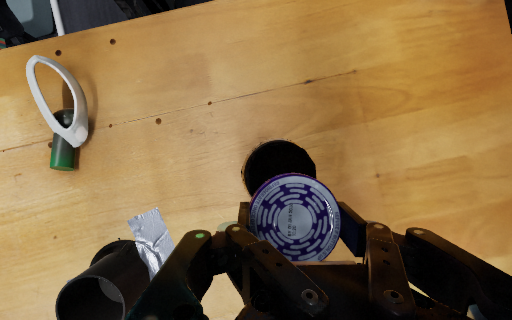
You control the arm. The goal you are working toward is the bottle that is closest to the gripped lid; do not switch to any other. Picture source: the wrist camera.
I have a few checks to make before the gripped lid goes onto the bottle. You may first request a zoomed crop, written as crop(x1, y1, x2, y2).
crop(140, 60, 400, 320)
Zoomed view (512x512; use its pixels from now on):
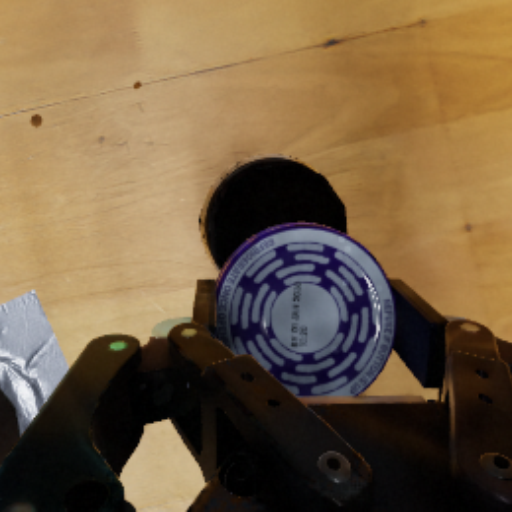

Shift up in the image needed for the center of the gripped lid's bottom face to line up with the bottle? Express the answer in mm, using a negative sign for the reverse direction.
+28

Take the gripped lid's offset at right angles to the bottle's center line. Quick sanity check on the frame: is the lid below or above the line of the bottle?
Below

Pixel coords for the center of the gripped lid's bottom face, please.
(300, 312)

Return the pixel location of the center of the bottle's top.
(278, 230)

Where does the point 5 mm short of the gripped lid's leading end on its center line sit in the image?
(303, 316)

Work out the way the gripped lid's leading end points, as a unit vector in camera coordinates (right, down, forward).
[-0.03, 0.05, 1.00]

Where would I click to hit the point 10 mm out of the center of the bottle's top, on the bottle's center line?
(281, 232)

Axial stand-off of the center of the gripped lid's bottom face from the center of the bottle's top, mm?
Unclear from nearly end-on: probably 10 to 29 mm. A look from the side would help.

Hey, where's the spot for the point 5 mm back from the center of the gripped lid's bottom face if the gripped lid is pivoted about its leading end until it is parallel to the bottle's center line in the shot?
(302, 316)
